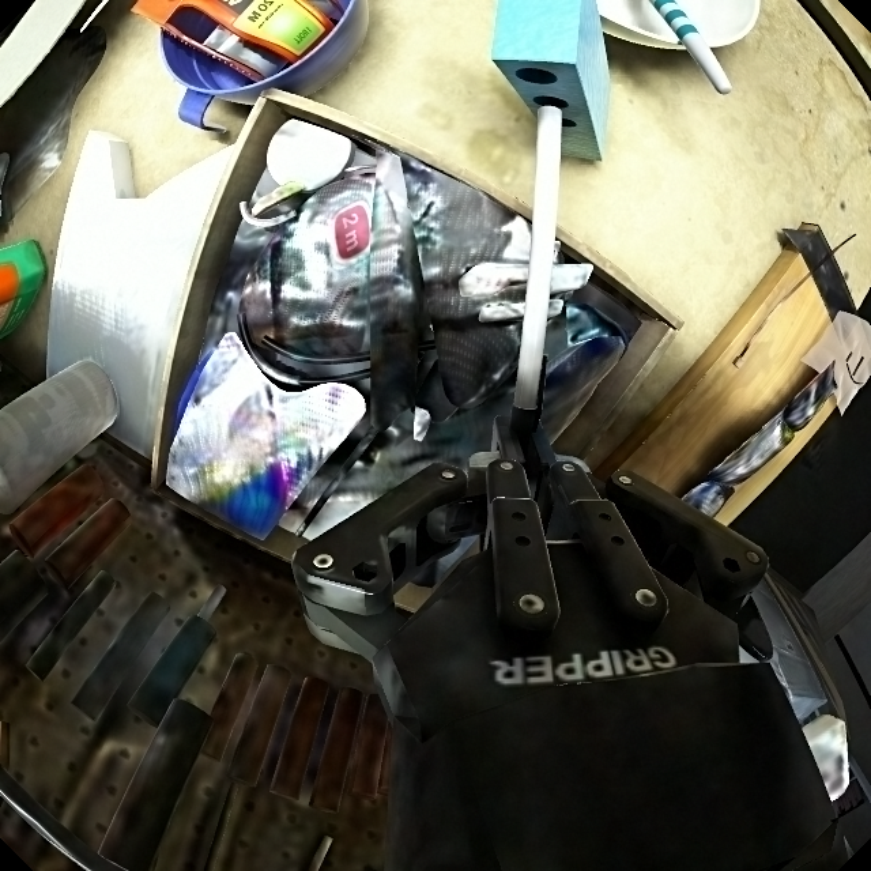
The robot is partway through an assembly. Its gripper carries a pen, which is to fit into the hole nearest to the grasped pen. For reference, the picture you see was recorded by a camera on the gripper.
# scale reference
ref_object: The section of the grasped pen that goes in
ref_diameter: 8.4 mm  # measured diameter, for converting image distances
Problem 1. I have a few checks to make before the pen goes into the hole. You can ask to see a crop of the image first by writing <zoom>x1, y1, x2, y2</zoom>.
<zoom>480, 60, 620, 200</zoom>
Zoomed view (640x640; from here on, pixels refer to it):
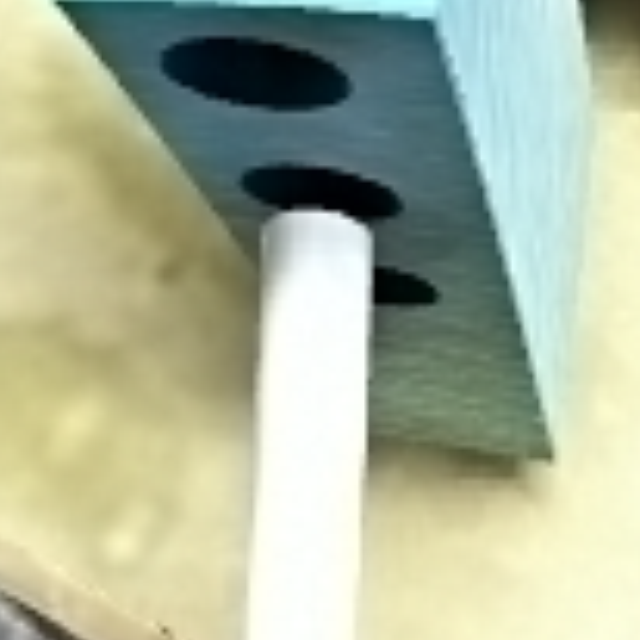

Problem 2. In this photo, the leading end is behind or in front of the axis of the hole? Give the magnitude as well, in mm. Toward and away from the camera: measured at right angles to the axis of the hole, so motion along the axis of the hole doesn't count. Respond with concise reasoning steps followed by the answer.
Leading end at (317, 228), hole at (321, 193)
Gap along the axis ≈ 1.9 mm
Pushed straight in, it lands at (320, 207)
Its miss has a component of 13.8 px away from the viewer
Scale that way ≈ 3.91 px/mm
Offset = 13.8 / 3.91 = 3.5 mm
So: 3.5 mm behind
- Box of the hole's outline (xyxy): [238, 164, 403, 221]
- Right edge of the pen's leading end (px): (371, 234)
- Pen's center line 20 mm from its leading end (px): (308, 451)
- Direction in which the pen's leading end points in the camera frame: [0.06, -0.92, -0.39]
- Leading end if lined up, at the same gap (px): (318, 215)
